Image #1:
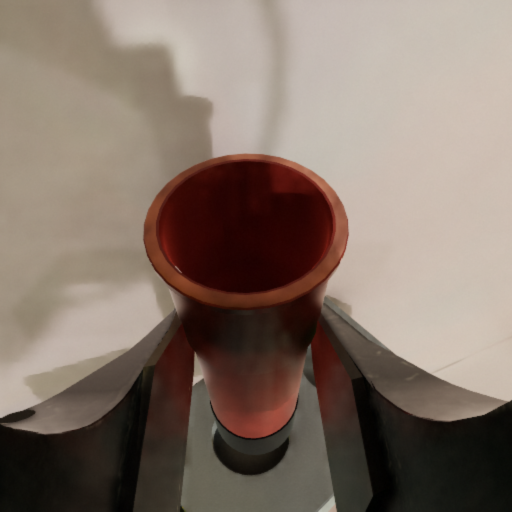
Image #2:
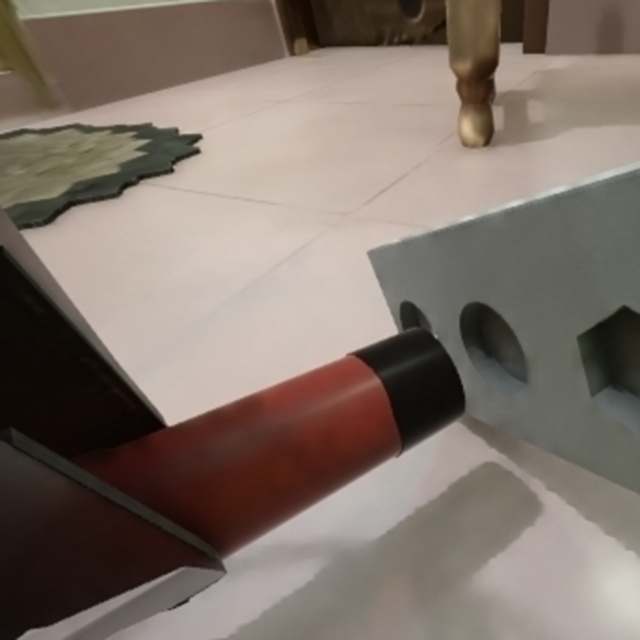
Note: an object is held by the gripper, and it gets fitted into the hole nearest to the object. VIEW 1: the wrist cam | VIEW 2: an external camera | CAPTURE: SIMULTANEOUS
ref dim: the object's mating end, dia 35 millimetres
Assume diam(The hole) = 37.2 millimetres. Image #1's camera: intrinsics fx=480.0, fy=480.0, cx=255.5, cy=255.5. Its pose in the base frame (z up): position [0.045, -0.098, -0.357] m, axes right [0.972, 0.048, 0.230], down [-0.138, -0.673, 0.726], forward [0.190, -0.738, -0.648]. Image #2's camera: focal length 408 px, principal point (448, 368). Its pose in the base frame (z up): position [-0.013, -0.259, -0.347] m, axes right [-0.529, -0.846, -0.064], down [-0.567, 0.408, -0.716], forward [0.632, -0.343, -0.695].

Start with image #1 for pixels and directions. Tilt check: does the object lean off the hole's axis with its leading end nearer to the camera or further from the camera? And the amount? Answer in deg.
Further, 4°
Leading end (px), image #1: (254, 413)
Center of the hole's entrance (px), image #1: (250, 434)
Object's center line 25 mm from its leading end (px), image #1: (254, 392)
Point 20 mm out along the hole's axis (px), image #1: (249, 416)
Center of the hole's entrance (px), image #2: (491, 350)
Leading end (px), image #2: (434, 374)
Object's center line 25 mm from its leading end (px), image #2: (368, 407)
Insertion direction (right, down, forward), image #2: [0.81, -0.45, 0.38]
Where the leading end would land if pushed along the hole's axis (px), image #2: (486, 346)
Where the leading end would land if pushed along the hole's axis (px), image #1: (255, 433)
